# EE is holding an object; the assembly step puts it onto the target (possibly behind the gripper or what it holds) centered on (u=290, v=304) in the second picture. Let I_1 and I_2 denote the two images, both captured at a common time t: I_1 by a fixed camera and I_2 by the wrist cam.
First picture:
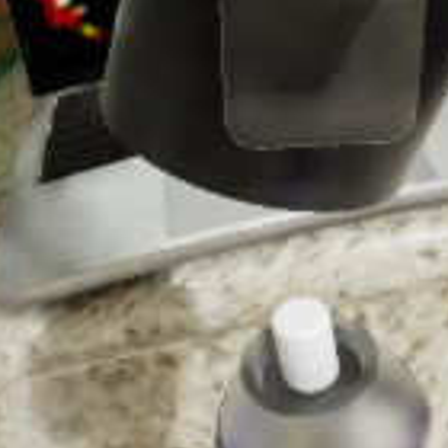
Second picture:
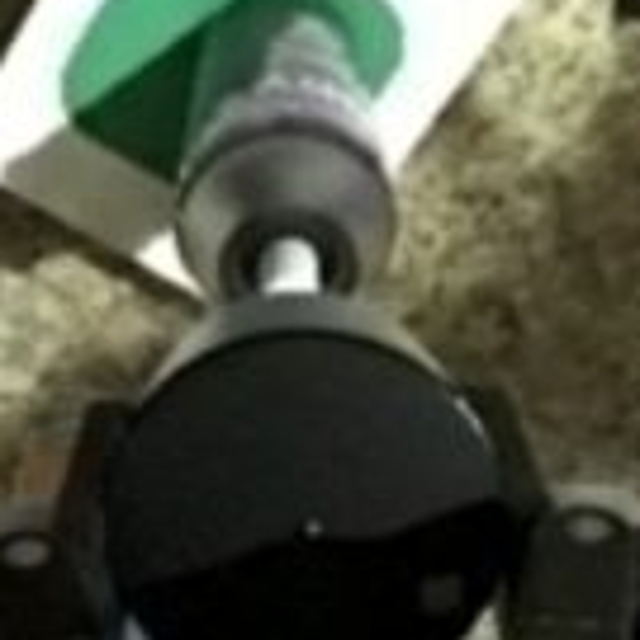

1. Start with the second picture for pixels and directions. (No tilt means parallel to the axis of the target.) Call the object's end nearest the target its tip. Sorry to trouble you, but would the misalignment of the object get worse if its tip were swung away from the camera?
Yes
